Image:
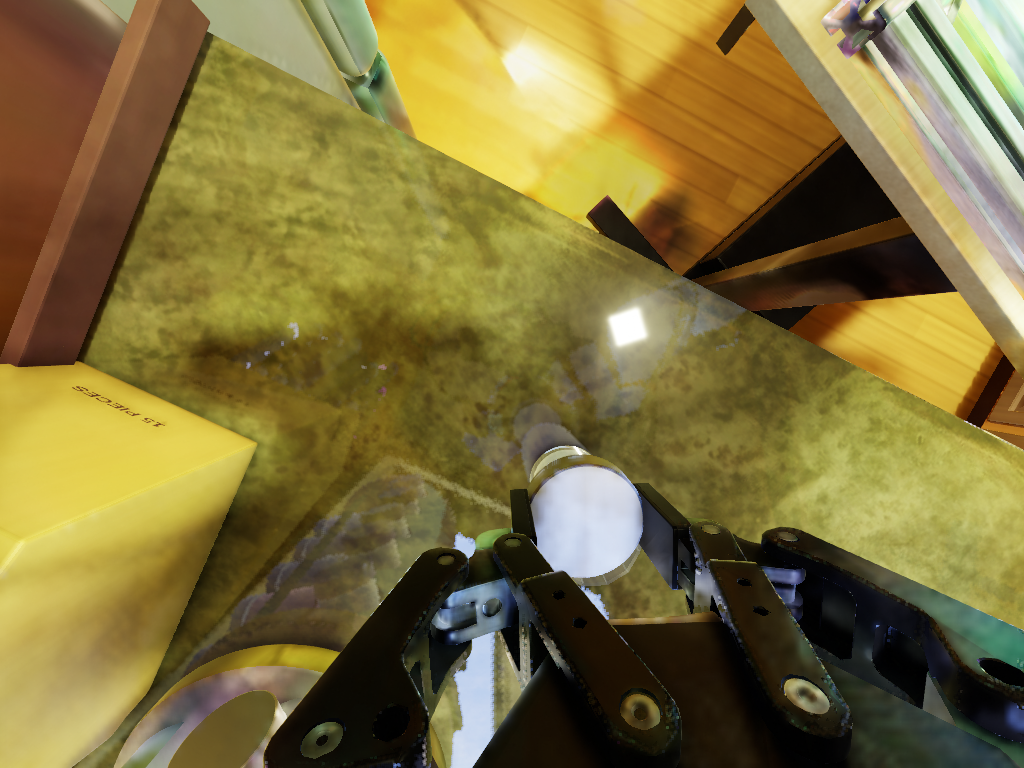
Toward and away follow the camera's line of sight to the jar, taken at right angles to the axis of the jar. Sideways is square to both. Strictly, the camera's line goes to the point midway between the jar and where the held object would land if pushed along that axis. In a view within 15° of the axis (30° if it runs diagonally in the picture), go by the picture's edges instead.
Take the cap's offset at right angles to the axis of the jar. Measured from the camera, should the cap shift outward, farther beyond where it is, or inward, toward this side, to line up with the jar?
Outward
